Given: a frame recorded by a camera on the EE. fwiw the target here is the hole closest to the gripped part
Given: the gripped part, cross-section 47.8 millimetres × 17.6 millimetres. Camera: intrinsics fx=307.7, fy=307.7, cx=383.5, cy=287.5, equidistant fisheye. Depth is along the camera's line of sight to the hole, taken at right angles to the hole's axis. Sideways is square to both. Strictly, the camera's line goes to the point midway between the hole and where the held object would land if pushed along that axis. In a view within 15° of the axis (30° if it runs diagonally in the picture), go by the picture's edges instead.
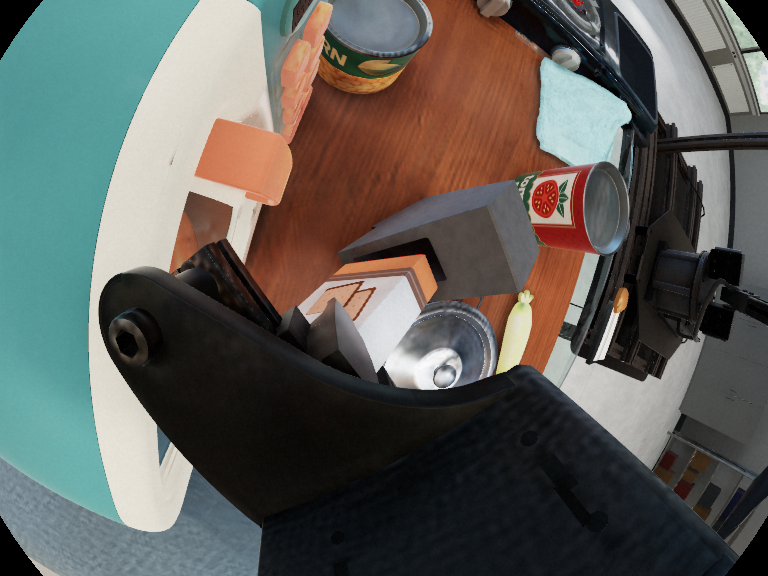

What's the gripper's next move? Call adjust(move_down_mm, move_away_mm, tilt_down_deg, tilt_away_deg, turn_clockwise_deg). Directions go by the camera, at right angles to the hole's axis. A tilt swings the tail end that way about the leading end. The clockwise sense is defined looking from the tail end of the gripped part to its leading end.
adjust(-0.2, -0.6, -5, 1, -7)
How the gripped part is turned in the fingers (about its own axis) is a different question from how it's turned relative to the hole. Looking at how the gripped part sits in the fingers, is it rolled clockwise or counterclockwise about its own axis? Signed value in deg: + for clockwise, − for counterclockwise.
8.8
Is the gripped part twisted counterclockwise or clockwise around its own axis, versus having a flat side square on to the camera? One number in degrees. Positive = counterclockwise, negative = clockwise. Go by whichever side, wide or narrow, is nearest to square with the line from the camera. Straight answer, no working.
-31.0
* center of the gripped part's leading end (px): x=389, y=274
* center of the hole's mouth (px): x=395, y=268
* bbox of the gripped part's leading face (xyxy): [346, 252, 439, 291]
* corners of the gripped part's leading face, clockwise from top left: x=346, y=262, x=425, y=252, x=439, y=287, x=360, y=291
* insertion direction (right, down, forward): [0.58, -0.52, 0.62]
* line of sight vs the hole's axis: 47.6°
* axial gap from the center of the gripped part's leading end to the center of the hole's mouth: 4.8 mm
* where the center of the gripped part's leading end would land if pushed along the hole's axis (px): x=394, y=269
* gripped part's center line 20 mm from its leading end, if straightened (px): x=362, y=297
